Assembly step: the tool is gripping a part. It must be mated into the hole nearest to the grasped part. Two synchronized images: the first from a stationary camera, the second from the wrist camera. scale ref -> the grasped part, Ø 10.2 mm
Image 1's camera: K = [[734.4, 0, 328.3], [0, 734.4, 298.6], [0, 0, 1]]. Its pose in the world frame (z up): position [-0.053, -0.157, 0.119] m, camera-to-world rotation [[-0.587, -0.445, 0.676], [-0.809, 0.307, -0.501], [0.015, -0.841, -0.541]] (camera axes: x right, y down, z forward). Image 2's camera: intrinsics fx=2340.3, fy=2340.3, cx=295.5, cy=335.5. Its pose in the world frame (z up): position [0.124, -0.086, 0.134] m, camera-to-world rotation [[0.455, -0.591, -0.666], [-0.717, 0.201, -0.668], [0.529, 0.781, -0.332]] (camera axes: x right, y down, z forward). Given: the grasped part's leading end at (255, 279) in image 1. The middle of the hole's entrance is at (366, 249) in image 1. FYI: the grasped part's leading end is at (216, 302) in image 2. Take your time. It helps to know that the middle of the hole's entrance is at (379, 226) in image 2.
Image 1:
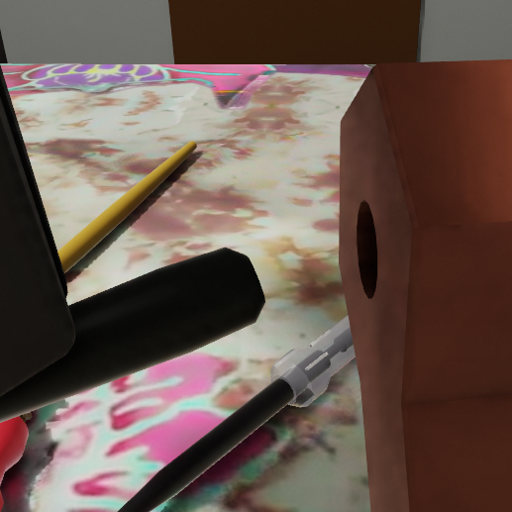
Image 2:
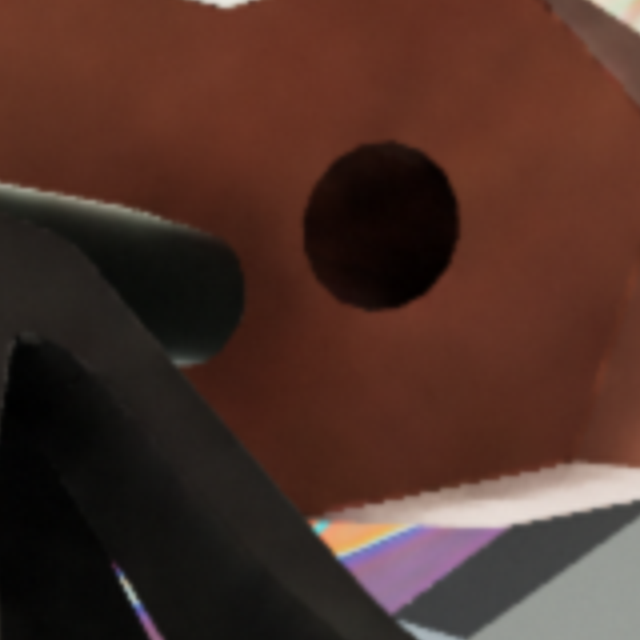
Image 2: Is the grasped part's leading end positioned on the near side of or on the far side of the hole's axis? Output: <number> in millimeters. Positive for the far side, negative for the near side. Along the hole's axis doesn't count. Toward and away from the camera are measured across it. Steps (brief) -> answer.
Image 2: leading end at (216, 302), hole at (379, 226)
Image 1: leading end at (255, 279), hole at (366, 249)
Let g be the gap along the axis, d the offset away from image 2's camera, and s the offset downward in image 2
s ≈ 8.5 mm
In image 2 it looks 9.6 mm out along the axis: 0.43 g + 0.9 d - 0.05 s = 9.6
In image 1 it looks 13.2 mm out along the axis: 0.98 g - 0.03 d - 0.2 s = 13.2
Solving: g = 15.3 mm, d = 3.8 mm
Answer: +3.8
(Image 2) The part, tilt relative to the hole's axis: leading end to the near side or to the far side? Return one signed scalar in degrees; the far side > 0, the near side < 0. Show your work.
If it were straight, the part would be seen about 29° from end-on
It's seen about 46° from end-on
Its rear end leans 46 - 29 = 17° to the far side, so its leading end points to the near side
Answer: -17
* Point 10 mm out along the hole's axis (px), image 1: (291, 254)
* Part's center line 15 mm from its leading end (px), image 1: (133, 327)
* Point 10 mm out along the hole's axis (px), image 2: (324, 208)
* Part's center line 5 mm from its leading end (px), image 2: (165, 292)
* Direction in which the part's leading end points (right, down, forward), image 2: [0.68, 0.13, 0.72]
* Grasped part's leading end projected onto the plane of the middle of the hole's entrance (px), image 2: (309, 321)
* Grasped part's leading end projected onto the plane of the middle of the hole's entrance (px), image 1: (382, 269)
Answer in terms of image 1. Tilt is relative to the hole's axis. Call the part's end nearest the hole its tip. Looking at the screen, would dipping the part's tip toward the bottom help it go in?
Yes
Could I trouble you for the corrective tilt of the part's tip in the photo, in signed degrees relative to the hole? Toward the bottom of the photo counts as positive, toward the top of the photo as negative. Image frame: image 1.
+17°
